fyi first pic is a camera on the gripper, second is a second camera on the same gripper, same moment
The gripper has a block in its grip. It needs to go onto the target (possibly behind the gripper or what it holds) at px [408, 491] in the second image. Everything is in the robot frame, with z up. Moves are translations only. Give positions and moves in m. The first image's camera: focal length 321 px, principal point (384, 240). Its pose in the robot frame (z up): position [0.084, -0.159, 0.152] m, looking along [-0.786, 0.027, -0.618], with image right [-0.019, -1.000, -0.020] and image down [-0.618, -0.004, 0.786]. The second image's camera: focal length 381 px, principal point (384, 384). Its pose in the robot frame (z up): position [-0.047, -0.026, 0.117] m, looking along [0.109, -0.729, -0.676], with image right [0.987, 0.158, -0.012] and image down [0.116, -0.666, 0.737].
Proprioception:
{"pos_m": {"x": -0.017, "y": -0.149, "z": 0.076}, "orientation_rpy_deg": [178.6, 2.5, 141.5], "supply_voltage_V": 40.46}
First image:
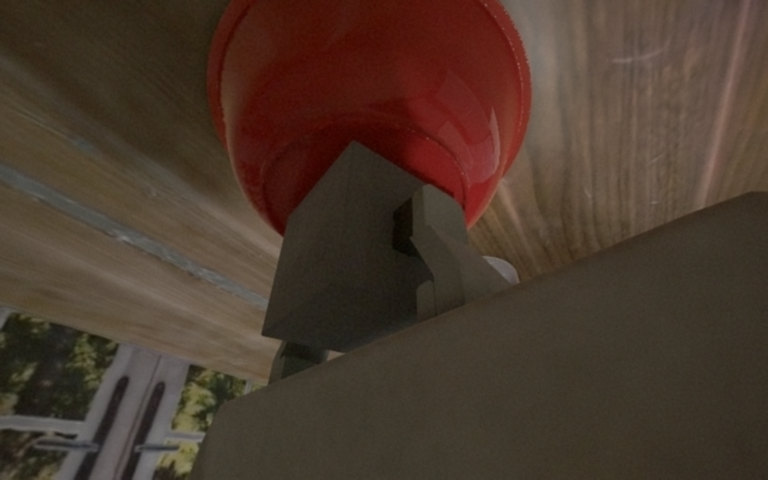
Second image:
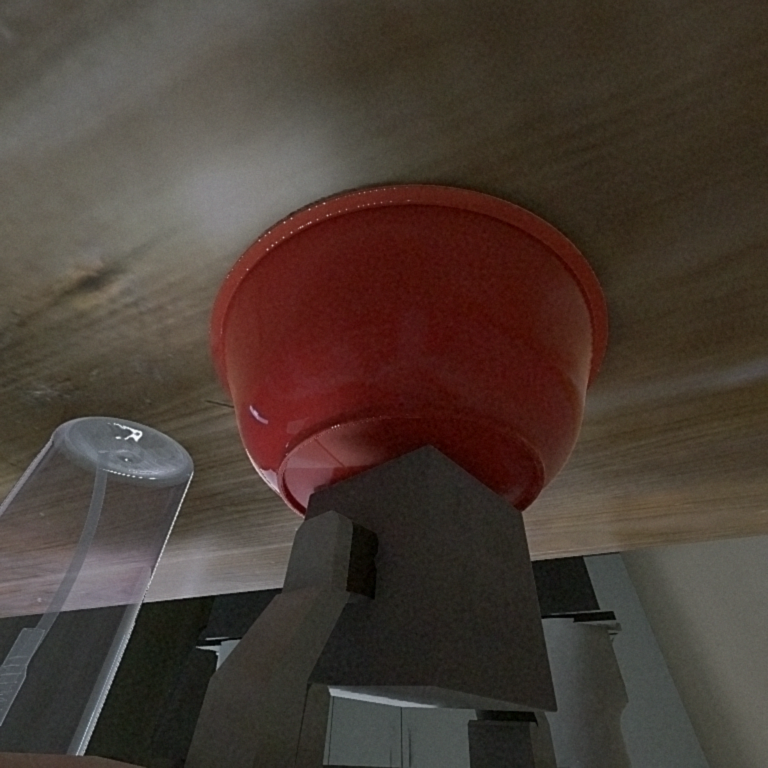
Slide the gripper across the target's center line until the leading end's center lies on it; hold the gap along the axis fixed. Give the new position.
{"x": -0.020, "y": -0.146, "z": 0.076}
